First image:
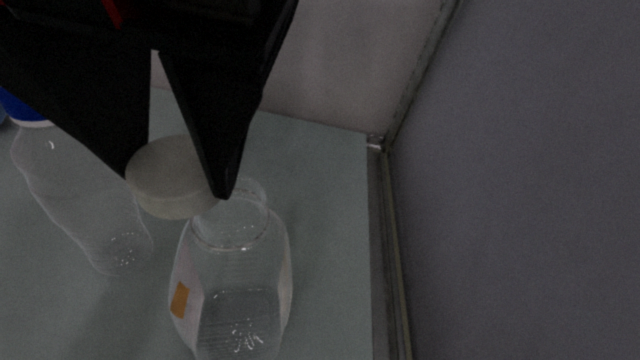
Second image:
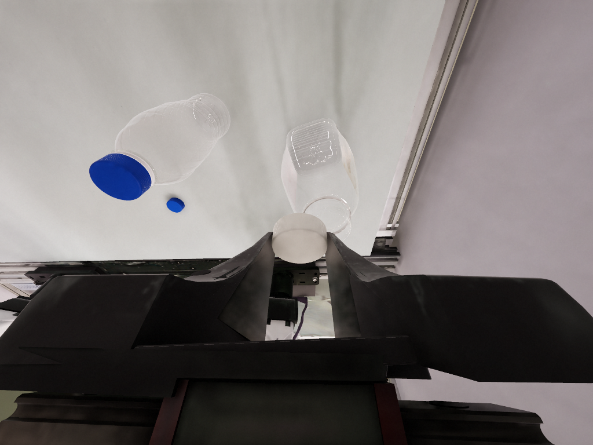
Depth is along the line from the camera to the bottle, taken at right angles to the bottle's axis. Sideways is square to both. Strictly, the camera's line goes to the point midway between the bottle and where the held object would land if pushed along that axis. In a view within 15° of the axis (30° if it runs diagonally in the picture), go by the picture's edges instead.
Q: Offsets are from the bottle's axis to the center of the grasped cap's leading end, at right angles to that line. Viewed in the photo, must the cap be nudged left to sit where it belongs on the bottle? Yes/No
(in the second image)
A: No

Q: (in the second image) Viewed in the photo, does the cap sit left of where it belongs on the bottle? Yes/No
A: Yes

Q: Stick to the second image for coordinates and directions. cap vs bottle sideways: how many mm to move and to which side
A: 23.2 mm, right

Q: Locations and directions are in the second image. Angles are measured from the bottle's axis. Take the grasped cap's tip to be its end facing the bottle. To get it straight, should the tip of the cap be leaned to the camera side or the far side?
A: Lean it 5.4° to the far side.
